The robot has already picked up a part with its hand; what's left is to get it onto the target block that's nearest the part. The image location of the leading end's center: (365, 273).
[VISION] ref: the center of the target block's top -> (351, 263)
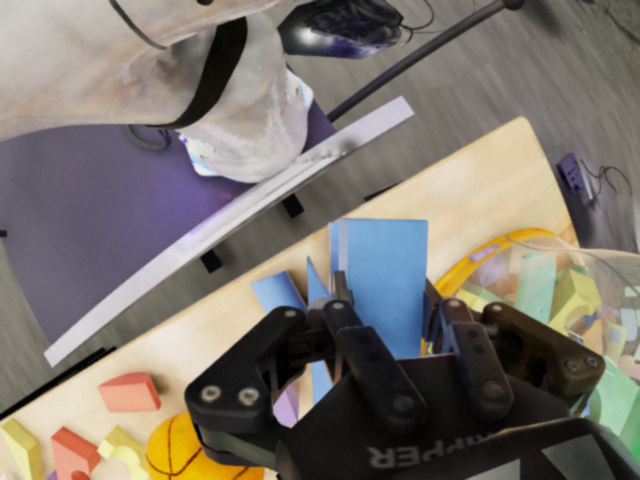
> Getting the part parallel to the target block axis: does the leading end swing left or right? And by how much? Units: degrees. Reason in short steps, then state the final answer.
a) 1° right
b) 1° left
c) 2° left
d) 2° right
Leading end at (365, 273)
50 mm back along its center line: (378, 290)
If it were straight, that would be at (381, 288)
The difference has a component of 3.3 px left
At about 1.85 px/mm, that's 3.3 / 1.85 = 1.8 mm
Its tail end leans asin(1.8 / 50) = 2° that way, so its leading end points right
=> c
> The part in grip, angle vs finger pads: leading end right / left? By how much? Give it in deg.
Right, 1°
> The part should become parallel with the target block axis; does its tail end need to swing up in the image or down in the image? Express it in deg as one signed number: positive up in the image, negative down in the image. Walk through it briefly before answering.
Leading end at (365, 273)
50 mm back along its center line: (378, 290)
If it were straight, that would be at (381, 288)
The difference has a component of 1.1 px down in the image
At about 1.85 px/mm, that's 1.1 / 1.85 = 0.6 mm
Its tail end leans asin(0.6 / 50) = 1° that way, so its leading end points up in the image
=> 1
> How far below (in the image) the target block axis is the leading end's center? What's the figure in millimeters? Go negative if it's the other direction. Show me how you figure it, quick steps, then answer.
Leading end at (365, 273), target block at (351, 263)
Gap along the axis ≈ 71.2 mm
Pushed straight on, it lands at (351, 260)
Its miss has a component of 3.3 px up in the image
Scale that way ≈ 1.1 px/mm
Offset = 3.3 / 1.1 = 3.0 mm
=> -3.0
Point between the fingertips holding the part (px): (376, 286)
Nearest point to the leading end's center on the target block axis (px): (364, 277)
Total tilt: 2°
